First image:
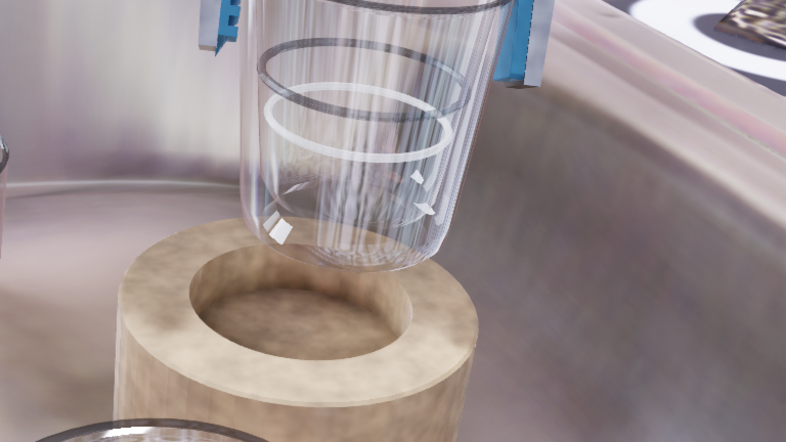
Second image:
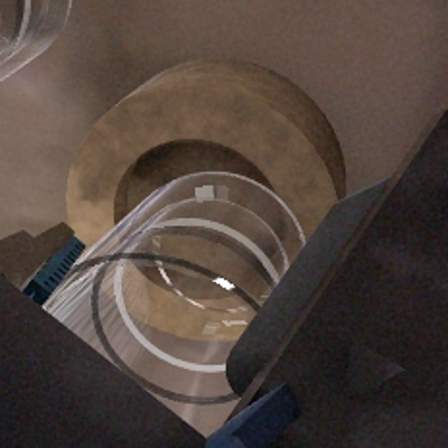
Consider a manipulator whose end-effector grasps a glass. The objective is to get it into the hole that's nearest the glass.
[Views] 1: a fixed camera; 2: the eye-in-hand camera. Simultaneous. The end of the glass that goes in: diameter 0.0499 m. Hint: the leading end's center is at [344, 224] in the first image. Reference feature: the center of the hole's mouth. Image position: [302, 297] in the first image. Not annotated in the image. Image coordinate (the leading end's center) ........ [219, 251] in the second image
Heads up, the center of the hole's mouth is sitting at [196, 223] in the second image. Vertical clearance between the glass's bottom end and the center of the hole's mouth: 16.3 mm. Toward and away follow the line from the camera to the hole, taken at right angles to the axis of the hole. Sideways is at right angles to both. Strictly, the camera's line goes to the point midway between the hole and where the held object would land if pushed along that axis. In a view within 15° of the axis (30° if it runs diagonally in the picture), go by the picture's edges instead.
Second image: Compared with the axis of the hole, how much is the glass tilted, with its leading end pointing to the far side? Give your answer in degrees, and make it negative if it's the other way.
0
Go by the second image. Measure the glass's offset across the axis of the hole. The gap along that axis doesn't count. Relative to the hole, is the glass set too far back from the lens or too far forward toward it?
Too far forward toward the lens, 4 mm.
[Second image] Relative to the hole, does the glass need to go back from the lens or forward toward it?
Back from the lens, 4 mm.
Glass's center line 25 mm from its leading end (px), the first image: [358, 124]
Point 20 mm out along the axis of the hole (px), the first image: [311, 220]
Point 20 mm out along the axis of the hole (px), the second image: [178, 252]
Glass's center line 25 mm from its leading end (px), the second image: [197, 296]
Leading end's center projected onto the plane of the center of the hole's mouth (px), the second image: [231, 227]
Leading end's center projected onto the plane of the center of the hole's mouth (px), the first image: [336, 285]
